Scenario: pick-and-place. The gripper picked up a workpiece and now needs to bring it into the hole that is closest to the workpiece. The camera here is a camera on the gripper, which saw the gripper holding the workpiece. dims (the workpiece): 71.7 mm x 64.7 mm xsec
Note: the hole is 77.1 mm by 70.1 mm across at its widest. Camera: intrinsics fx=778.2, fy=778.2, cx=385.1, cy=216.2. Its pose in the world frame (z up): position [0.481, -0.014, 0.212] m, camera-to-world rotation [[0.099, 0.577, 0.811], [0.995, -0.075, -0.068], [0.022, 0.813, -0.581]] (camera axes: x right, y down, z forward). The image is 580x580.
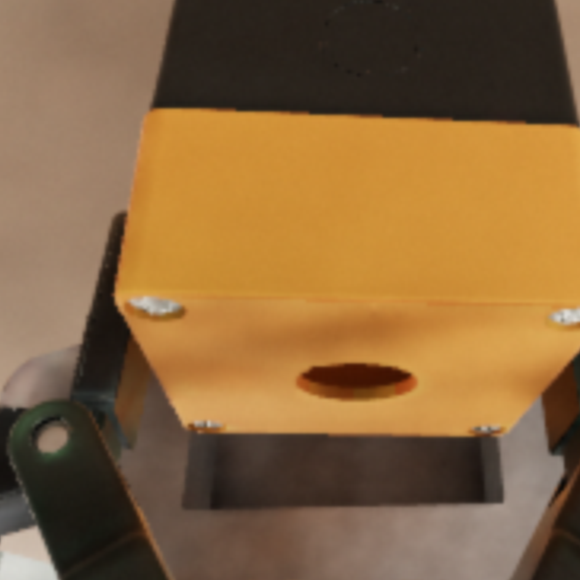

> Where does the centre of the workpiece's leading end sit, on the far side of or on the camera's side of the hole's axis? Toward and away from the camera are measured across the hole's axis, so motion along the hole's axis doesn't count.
far side
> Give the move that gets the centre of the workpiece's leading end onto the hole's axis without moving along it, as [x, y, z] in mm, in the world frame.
[-0.2, -2.1, 6.7]
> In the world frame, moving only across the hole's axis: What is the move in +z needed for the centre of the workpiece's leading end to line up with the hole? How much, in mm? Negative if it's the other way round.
6.7
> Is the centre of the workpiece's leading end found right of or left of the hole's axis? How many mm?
2.5 mm right
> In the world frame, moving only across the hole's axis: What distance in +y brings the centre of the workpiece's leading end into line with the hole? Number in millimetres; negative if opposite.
-2.1
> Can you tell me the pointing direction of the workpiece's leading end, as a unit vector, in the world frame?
[0.98, -0.18, -0.11]
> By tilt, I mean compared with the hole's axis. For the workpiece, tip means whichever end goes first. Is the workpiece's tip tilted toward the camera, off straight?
No.
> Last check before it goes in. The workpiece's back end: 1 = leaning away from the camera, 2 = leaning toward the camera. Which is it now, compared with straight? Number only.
2
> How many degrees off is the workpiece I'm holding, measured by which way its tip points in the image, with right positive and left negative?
-4°
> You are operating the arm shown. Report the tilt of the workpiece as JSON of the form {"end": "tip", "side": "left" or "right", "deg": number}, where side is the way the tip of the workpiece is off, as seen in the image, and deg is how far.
{"end": "tip", "side": "left", "deg": 4}
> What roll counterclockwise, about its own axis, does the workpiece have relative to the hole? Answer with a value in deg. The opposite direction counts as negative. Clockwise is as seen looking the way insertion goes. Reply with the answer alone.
-1
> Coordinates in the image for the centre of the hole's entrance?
(345, 369)
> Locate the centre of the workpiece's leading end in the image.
(350, 302)
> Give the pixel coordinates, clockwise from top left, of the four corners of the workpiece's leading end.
(218, 185), (482, 195), (501, 437), (189, 433)
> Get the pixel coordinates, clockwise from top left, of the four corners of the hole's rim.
(212, 258), (479, 255), (506, 503), (180, 510)
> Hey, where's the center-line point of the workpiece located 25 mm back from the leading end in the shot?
(355, 256)
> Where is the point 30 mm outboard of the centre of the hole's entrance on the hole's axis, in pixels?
(340, 314)
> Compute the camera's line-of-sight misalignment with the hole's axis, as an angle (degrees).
25
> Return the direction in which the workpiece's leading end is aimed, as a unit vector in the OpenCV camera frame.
[-0.08, 0.49, 0.87]
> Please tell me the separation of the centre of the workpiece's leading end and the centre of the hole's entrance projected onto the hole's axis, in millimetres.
23.7
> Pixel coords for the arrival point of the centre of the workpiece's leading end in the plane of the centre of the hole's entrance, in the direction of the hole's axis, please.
(352, 346)
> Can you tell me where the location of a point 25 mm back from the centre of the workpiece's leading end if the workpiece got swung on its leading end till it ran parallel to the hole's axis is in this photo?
(346, 245)
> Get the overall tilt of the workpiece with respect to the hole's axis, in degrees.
8
